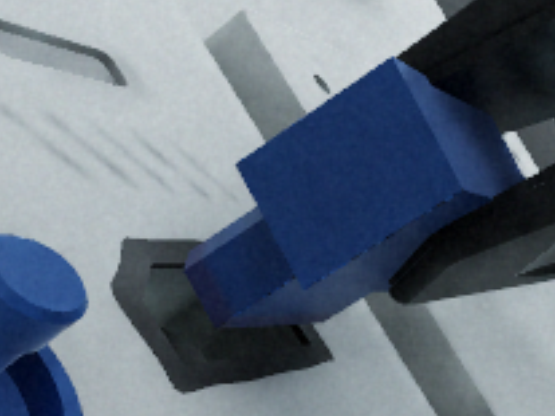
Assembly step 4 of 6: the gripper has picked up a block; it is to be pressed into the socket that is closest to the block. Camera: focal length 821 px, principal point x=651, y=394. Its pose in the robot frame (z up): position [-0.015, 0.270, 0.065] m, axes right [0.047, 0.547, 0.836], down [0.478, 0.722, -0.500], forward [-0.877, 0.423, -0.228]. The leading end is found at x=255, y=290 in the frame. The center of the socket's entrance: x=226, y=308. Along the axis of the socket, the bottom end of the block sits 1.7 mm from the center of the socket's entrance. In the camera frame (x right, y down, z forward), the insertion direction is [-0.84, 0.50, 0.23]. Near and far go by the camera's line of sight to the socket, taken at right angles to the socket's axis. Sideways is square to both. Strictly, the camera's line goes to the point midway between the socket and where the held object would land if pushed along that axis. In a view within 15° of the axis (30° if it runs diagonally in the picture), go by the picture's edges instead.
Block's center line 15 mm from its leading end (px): x=377, y=211
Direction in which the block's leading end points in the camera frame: [-0.86, 0.46, 0.21]
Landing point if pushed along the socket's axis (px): x=242, y=299
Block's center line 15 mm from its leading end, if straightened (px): x=372, y=204
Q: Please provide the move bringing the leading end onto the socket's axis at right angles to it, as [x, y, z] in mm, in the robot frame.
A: [3.1, -0.4, 0.0]
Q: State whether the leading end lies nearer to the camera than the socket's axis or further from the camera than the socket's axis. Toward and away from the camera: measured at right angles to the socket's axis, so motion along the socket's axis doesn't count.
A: Further
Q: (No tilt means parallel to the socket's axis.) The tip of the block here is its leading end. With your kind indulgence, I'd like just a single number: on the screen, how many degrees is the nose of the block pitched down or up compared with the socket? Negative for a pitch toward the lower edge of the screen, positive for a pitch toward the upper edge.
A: +3°
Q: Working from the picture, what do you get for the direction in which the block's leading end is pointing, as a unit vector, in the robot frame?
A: [0.00, -0.05, -1.00]
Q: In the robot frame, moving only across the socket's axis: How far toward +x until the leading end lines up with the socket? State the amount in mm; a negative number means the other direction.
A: +3.1
